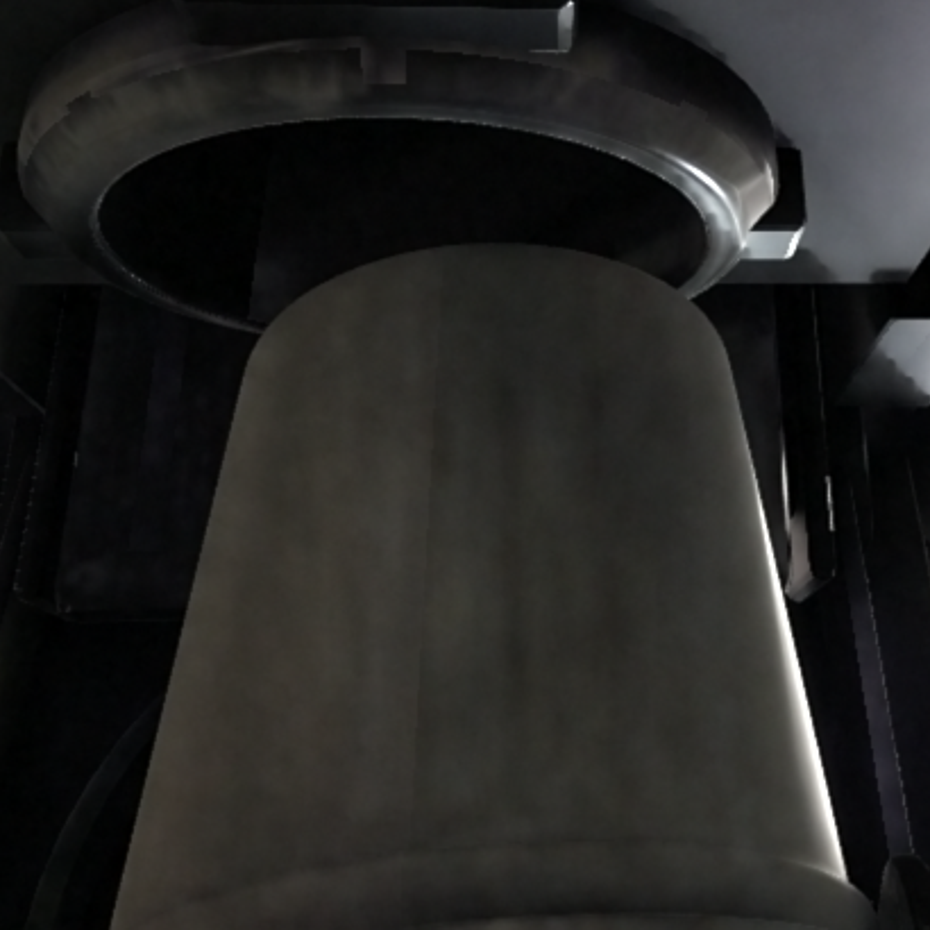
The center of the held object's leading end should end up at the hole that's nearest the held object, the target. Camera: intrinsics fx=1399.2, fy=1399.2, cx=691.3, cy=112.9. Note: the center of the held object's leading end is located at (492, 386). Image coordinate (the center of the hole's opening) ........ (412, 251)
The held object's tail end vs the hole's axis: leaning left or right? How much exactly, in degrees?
right, 0.6 degrees
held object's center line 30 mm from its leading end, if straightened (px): (482, 814)
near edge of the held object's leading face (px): (503, 235)
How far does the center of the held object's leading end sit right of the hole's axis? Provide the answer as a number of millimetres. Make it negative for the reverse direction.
+7
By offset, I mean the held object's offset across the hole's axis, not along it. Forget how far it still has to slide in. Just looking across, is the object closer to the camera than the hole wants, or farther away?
farther away
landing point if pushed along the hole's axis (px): (495, 269)
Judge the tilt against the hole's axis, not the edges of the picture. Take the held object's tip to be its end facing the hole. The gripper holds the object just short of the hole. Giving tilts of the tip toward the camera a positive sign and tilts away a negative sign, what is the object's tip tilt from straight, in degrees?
-17.2°
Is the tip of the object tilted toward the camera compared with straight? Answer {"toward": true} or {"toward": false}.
{"toward": false}
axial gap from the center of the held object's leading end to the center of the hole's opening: 10 mm
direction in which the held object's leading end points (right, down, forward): [-0.10, -0.72, 0.69]
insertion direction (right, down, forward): [-0.04, -0.89, 0.45]
